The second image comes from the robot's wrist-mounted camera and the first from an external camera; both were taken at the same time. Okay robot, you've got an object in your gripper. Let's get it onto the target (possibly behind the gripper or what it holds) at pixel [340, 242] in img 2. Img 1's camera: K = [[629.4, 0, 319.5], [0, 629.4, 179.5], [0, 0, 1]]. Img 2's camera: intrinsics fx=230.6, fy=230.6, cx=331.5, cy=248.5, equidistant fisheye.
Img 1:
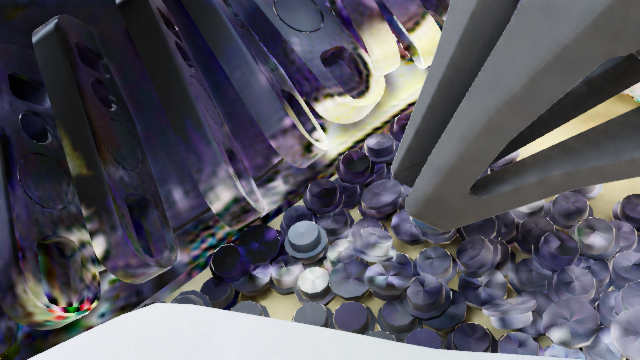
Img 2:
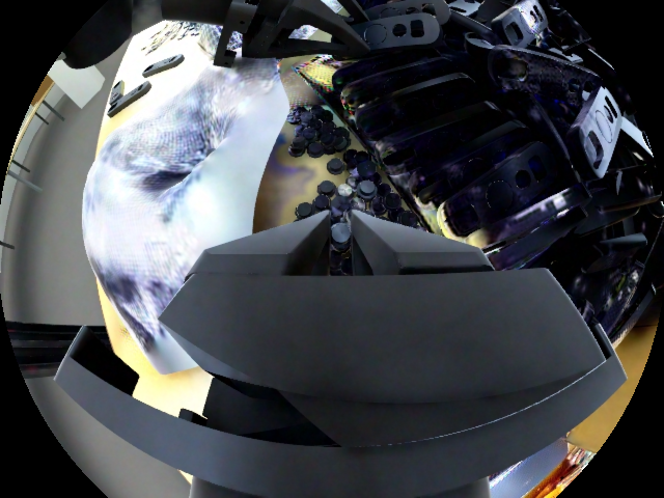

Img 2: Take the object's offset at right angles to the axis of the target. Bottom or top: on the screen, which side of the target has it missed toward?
bottom

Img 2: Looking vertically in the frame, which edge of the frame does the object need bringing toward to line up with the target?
The top edge
